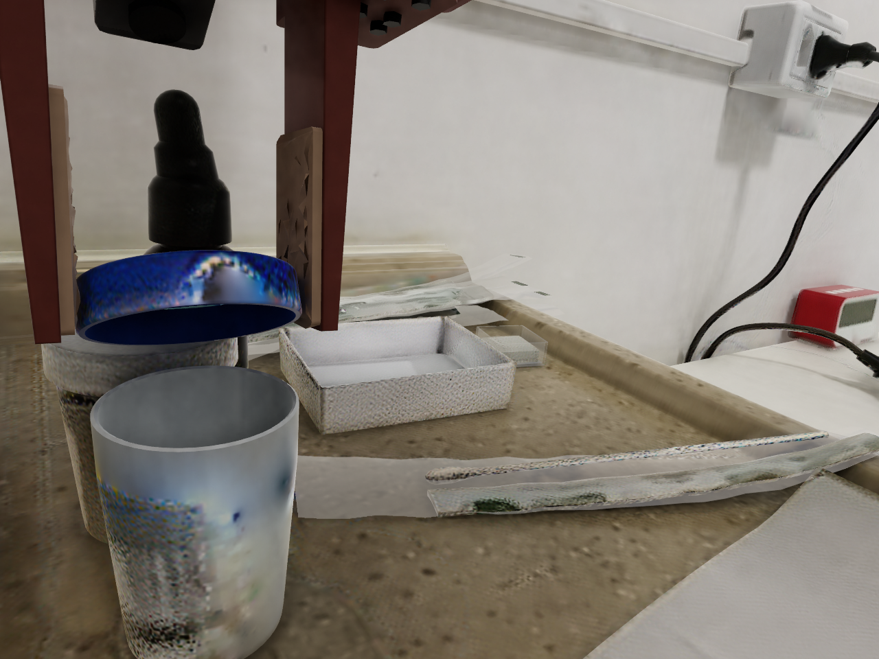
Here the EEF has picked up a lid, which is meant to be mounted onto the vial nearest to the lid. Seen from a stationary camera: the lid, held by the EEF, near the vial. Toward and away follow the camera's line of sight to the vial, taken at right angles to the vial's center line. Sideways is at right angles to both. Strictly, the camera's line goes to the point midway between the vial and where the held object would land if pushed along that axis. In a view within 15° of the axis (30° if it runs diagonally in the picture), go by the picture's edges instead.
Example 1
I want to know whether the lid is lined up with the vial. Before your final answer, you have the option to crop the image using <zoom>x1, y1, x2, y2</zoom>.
<zoom>0, 200, 380, 580</zoom>
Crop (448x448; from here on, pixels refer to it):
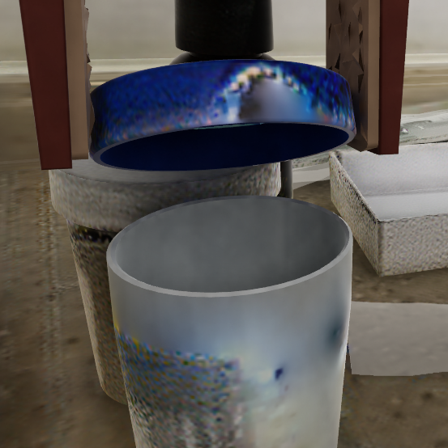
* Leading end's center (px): [232, 149]
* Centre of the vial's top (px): [236, 237]
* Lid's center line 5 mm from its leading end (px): [229, 119]
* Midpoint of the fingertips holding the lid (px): [227, 145]
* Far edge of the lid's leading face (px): [237, 168]
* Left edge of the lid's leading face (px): [91, 161]
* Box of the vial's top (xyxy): [107, 194, 353, 294]
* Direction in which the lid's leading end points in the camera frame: [0.16, 0.98, -0.13]
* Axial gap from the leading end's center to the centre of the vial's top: 12.4 mm
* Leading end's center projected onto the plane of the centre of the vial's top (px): [234, 218]
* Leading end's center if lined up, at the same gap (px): [234, 164]
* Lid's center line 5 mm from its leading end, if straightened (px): [231, 120]
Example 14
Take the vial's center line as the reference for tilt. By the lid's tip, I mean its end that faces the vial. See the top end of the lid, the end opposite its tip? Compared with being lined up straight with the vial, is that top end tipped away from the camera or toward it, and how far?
Away from the camera, 29.1 degrees.
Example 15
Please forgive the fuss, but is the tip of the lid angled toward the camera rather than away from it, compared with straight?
Yes
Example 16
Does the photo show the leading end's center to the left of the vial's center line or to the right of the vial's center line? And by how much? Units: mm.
Left, 0.2 mm
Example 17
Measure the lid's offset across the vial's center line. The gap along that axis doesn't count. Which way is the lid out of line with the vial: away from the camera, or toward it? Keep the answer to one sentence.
It is out of line away from the camera.
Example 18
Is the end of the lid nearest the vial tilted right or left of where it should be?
right
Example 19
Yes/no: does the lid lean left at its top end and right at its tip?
yes
